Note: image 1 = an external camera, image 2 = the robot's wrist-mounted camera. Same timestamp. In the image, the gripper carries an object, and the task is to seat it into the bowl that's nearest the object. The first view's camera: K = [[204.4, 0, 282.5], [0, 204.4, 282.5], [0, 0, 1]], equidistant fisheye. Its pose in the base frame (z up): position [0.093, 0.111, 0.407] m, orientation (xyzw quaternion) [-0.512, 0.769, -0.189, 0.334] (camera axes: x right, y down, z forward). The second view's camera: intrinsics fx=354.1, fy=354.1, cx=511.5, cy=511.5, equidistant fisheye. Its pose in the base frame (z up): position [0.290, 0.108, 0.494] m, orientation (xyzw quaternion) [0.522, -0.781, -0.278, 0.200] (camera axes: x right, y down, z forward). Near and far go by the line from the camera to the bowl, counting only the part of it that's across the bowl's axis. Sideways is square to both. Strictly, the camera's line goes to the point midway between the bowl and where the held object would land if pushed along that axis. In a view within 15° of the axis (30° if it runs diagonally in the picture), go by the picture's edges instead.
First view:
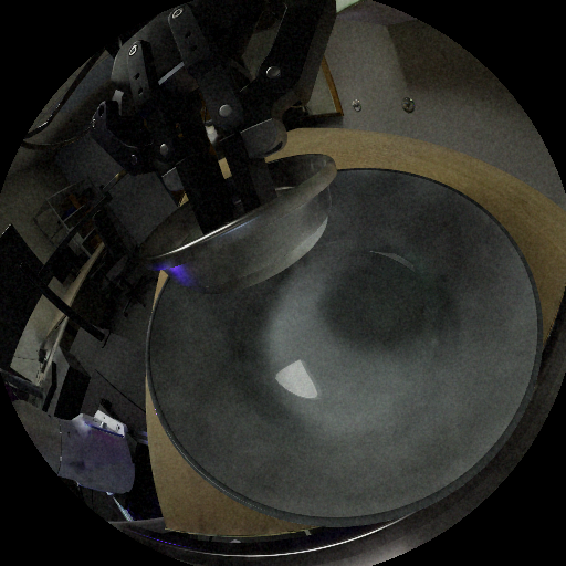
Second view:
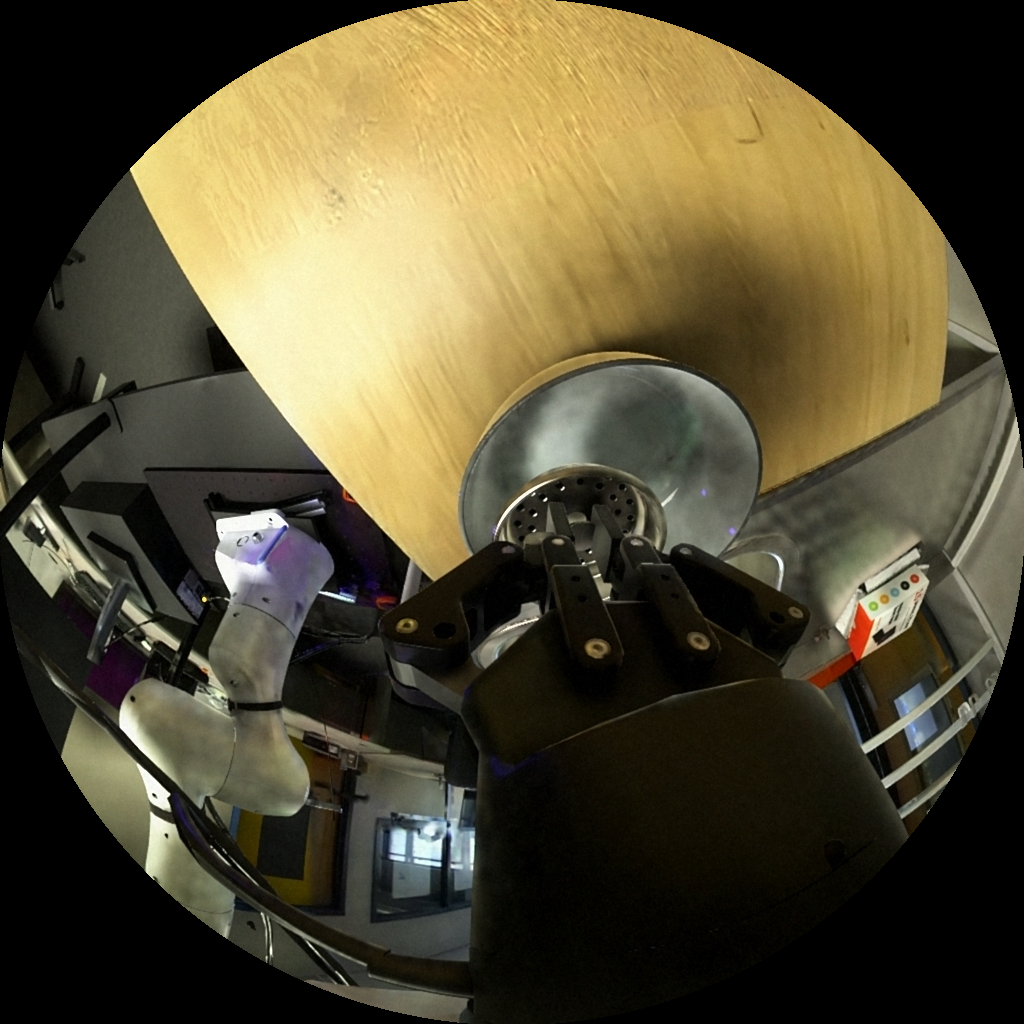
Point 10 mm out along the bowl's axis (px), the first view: [318, 227]
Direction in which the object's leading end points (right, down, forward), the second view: [0.00, -0.57, 0.82]
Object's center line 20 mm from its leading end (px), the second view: [580, 545]
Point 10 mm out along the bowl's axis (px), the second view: [628, 532]

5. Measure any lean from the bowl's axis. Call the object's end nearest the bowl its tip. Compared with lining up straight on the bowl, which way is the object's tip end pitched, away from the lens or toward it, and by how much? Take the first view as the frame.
Toward the lens, 5°

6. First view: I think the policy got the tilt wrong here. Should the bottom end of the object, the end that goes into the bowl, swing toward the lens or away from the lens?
away
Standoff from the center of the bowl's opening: 6.5 mm
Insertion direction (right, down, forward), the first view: [0.32, 0.63, 0.71]
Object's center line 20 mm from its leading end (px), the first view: [231, 198]

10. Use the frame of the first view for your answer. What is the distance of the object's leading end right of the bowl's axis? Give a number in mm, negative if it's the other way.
-25.7
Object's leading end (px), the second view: [574, 519]

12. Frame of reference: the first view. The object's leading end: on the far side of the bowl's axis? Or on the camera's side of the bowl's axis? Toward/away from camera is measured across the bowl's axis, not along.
Far side

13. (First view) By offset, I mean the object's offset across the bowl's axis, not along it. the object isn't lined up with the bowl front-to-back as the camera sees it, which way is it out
back, away from the camera
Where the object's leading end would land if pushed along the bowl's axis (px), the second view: [572, 511]
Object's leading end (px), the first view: [251, 239]
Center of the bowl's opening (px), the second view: [624, 519]
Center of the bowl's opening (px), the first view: [323, 248]
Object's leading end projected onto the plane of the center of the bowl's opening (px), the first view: [257, 250]
